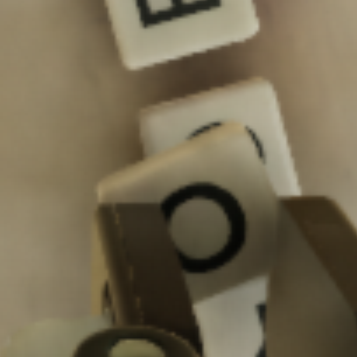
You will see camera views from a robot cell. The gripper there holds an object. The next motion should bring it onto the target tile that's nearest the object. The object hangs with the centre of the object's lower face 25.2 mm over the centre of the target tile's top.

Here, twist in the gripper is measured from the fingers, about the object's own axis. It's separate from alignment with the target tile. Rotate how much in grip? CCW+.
-25°
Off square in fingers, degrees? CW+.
-25°
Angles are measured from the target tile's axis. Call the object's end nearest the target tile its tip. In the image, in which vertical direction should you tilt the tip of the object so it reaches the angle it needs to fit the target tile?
Down
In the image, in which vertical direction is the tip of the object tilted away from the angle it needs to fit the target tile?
Up
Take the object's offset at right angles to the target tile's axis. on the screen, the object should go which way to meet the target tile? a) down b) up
b
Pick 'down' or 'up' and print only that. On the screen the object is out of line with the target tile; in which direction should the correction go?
up
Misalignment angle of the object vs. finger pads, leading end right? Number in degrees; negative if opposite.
-3
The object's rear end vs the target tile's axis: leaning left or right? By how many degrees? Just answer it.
right, 7°
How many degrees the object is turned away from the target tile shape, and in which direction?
10° counterclockwise
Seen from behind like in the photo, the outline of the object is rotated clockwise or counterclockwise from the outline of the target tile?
counterclockwise
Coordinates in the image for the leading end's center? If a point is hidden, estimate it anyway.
(194, 213)
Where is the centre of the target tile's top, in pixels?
(220, 161)
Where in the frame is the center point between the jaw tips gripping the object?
(207, 269)
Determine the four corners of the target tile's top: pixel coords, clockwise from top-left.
(134, 113), (271, 76), (306, 209), (170, 244)
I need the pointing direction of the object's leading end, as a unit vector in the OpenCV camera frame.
[-0.02, -0.38, 0.93]
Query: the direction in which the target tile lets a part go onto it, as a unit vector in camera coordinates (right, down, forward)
[0.12, -0.14, 0.98]
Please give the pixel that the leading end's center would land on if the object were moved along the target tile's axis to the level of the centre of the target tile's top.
(178, 184)
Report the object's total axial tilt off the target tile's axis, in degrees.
16°
